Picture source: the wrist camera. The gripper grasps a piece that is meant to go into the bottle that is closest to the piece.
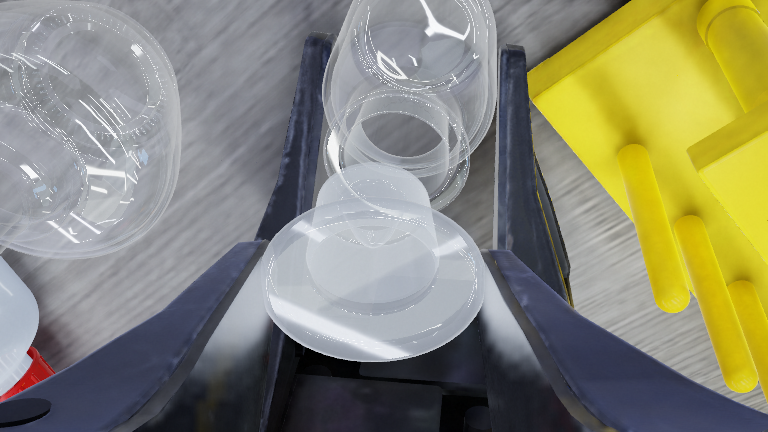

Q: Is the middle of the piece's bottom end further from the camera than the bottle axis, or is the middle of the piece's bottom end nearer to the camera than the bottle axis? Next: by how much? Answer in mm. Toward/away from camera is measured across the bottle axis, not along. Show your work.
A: Leading end at (373, 206), bottle at (395, 161)
Gap along the axis ≈ 29.6 mm
Pushed straight in, it lands at (389, 132)
Its miss has a component of 27.7 px nearer to the camera
Scale that way ≈ 3.94 px/mm
Offset = 27.7 / 3.94 = 7.0 mm
Answer: Nearer, 7.0 mm
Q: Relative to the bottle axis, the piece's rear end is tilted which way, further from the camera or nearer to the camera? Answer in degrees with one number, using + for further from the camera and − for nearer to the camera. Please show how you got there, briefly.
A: Leading end at (373, 206)
20 mm back along its center line: (372, 284)
If it were straight, that would be at (358, 271)
The difference has a component of 11.5 px further from the camera
At about 4.59 px/mm, that's 11.5 / 4.59 = 2.5 mm
Its rear end leans asin(2.5 / 20) = 7° that way, so its leading end points nearer to the camera
Answer: 7
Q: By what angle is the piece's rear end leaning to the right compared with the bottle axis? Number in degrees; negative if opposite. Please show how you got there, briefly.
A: Leading end at (373, 206)
20 mm back along its center line: (372, 284)
If it were straight, that would be at (358, 271)
The difference has a component of 16.2 px to the right
At about 5.89 px/mm, that's 16.2 / 5.89 = 2.8 mm
Its rear end leans asin(2.8 / 20) = 8° that way, so its leading end points to the left
Answer: 8
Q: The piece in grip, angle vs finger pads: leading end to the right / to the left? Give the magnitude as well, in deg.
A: 0 degrees
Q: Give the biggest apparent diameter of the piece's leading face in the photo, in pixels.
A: 114 px
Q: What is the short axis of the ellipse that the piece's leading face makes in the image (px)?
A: 85 px
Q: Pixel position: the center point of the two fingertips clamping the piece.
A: (372, 236)
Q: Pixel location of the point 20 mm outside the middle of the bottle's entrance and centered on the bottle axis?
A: (385, 211)
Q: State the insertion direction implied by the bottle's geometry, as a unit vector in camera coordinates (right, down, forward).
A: [0.11, -0.56, 0.82]
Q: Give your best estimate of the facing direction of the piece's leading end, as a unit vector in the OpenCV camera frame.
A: [-0.01, -0.68, 0.74]
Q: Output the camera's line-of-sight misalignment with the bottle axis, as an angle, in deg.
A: 31 degrees
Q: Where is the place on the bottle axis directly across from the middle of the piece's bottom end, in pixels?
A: (380, 238)
